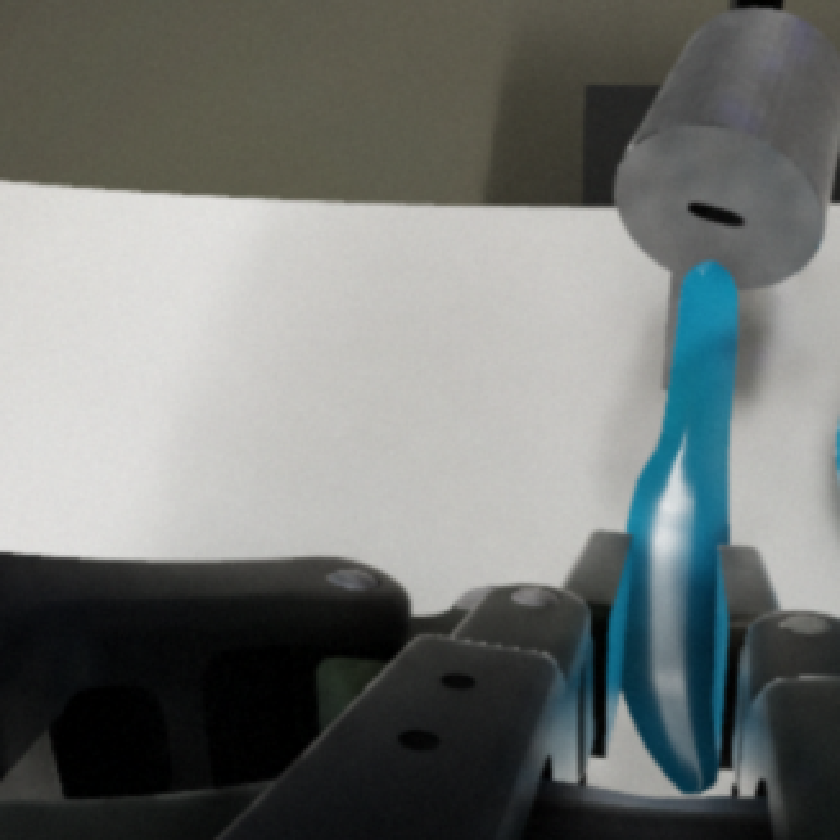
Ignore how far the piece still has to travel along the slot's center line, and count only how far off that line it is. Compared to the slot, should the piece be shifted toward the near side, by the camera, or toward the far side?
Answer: Toward the near side, 3.6 mm.

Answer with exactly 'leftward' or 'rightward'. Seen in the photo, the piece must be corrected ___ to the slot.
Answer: leftward

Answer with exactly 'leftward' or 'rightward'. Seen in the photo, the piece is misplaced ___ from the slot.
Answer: rightward

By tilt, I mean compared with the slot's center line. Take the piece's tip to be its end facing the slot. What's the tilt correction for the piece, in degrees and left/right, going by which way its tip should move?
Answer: 9° right
